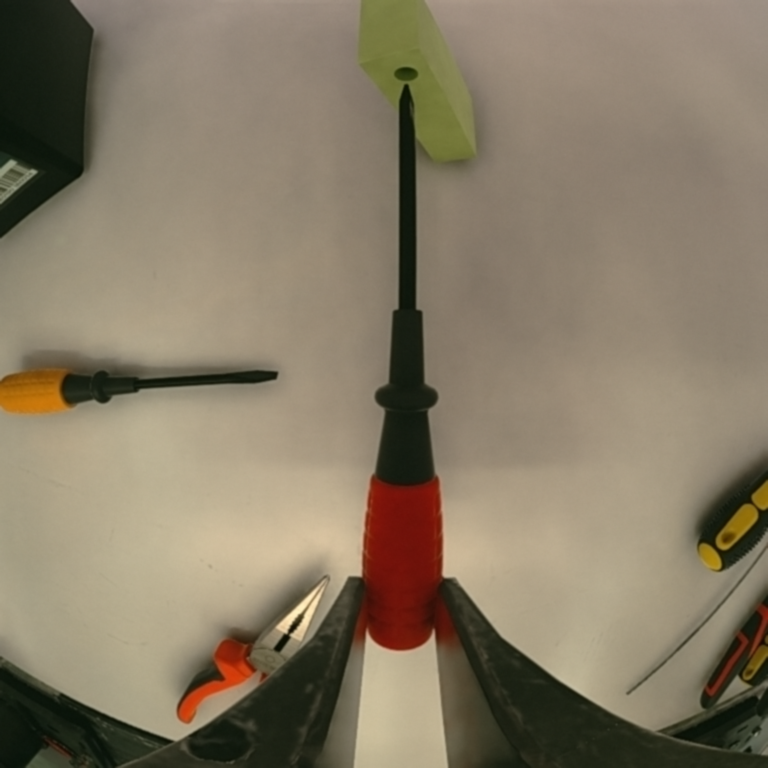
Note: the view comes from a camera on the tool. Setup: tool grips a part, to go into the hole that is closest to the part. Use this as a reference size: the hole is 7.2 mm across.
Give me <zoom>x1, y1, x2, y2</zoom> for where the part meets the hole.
<zoom>360, 30, 500, 170</zoom>
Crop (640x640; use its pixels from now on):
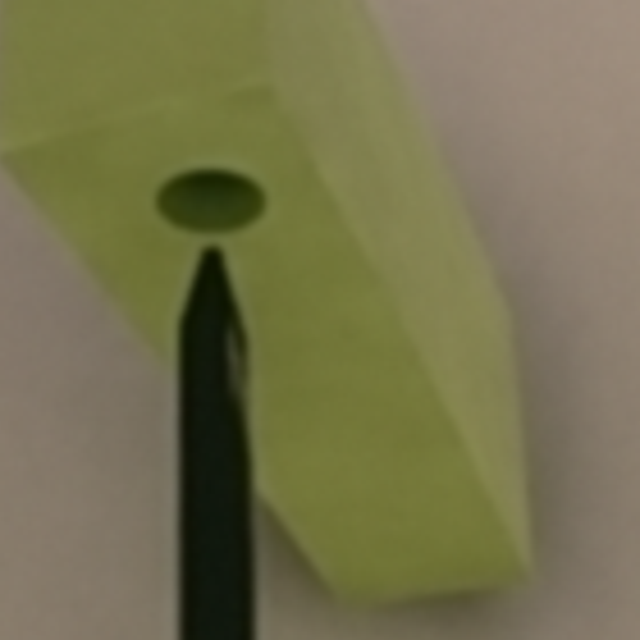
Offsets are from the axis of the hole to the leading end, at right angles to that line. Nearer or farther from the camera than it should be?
nearer
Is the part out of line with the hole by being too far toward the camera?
Yes
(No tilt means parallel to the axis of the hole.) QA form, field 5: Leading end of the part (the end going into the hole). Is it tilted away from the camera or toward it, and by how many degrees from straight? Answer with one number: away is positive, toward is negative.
-2.8°
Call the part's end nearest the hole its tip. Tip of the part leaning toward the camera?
Yes
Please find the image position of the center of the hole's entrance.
(211, 202)
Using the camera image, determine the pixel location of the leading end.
(212, 251)
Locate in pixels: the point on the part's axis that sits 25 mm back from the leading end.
(216, 588)
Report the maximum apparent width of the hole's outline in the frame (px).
112 px
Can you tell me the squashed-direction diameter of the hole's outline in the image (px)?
65 px
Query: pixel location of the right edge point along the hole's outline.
(267, 202)
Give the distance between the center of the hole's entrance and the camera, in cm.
12.8 cm
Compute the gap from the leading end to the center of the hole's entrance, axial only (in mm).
5.9 mm
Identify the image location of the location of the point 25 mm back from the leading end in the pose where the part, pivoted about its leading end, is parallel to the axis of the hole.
(217, 579)
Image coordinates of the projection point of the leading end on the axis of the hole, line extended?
(212, 268)
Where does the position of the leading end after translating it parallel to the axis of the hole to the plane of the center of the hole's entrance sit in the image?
(211, 184)
